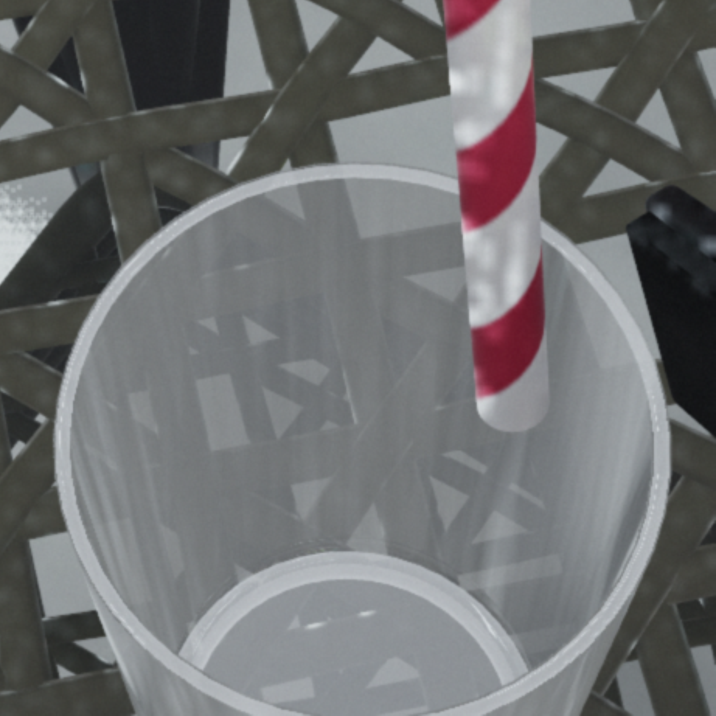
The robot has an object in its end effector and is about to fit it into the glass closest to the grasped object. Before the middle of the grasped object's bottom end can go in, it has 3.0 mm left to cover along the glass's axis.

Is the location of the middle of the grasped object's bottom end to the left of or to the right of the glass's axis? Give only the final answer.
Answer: right

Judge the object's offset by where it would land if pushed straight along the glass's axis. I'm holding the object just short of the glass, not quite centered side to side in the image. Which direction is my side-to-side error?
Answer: Rightward.

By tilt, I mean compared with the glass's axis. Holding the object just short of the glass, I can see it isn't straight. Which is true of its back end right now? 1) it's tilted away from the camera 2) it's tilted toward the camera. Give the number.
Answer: 1

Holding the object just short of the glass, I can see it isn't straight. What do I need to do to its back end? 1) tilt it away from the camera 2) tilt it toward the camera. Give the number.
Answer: 2

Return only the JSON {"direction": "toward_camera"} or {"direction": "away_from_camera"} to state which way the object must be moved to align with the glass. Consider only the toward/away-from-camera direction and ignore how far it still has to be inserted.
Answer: {"direction": "toward_camera"}

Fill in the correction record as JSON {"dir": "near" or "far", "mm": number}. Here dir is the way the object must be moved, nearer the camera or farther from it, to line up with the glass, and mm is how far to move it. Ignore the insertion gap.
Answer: {"dir": "near", "mm": 3.6}

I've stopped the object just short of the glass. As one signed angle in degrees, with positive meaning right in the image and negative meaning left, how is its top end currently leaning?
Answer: -7°

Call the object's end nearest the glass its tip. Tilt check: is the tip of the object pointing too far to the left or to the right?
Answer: right
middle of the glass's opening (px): [356, 433]
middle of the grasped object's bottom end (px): [512, 403]
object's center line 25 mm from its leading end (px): [501, 230]
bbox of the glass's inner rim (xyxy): [75, 179, 650, 712]
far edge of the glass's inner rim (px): [385, 174]
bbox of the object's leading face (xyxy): [477, 375, 548, 431]
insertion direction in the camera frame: [0.15, 0.40, 0.90]
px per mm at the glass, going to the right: 10.7
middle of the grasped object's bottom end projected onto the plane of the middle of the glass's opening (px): [510, 414]
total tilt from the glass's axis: 17°
